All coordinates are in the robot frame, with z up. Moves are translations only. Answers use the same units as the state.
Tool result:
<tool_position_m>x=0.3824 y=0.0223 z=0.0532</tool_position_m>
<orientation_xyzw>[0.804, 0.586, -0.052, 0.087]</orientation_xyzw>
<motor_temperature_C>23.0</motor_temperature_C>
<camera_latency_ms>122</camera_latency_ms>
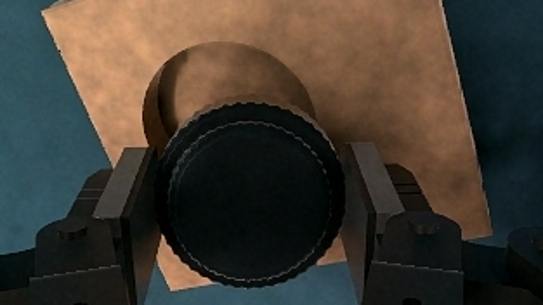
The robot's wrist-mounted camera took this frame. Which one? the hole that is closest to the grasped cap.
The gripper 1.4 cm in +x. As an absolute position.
x=0.3964 y=0.0223 z=0.0532
